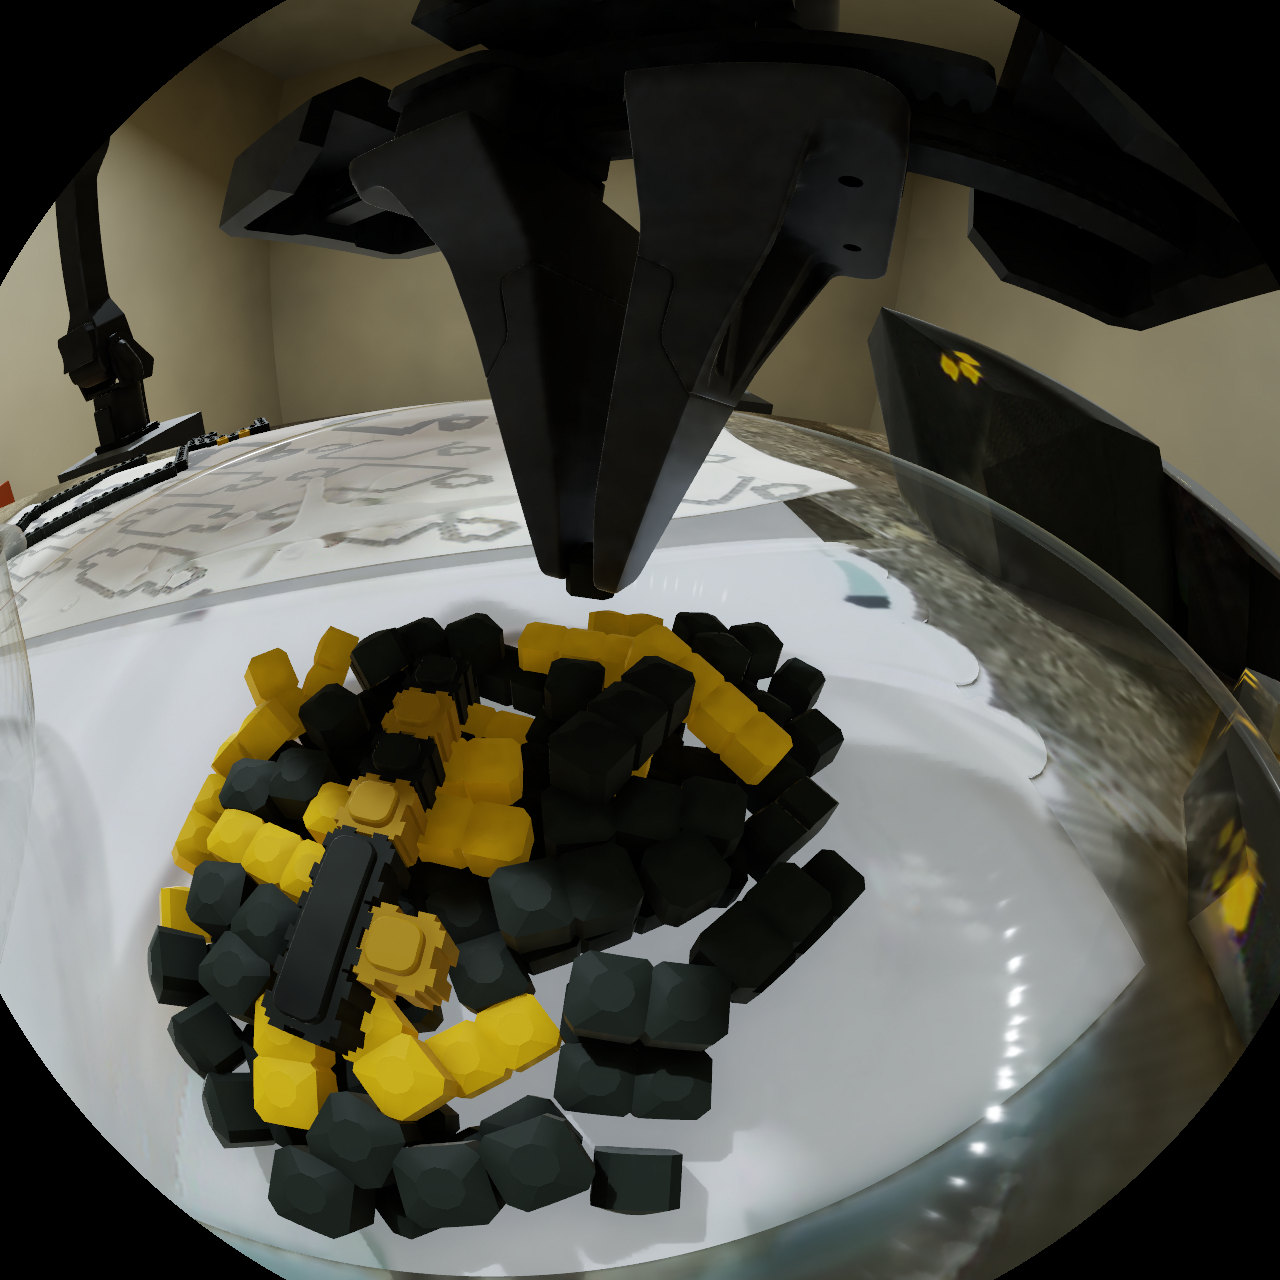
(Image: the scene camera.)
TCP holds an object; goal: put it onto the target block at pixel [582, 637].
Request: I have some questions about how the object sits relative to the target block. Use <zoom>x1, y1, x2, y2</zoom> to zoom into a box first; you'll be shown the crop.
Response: <zoom>420, 450, 700, 730</zoom>
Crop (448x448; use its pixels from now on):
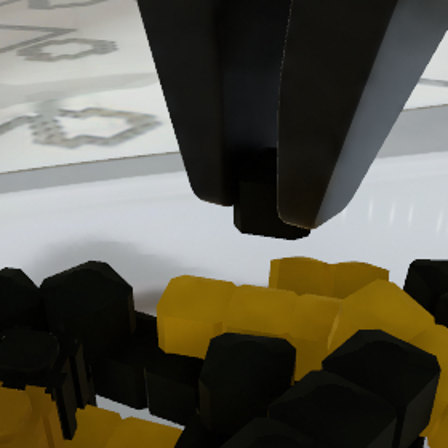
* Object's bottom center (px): (278, 217)
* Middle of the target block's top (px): (260, 300)
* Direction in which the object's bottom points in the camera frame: [-0.04, 0.79, 0.61]
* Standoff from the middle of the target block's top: 3.5 mm
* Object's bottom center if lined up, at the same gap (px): (261, 272)
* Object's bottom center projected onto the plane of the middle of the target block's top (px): (276, 243)

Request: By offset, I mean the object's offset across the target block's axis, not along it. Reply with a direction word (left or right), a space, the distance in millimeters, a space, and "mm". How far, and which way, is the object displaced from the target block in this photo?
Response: right 1.5 mm

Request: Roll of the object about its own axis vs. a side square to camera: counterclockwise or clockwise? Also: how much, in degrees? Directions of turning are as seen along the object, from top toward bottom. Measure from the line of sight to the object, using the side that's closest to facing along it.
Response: Clockwise, 15.9°

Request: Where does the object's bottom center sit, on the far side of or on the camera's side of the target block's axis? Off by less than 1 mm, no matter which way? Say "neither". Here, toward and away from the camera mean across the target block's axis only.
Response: Far side

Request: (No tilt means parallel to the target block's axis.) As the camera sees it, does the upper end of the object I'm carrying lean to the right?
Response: No

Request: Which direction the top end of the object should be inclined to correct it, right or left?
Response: It should be inclined to the right.
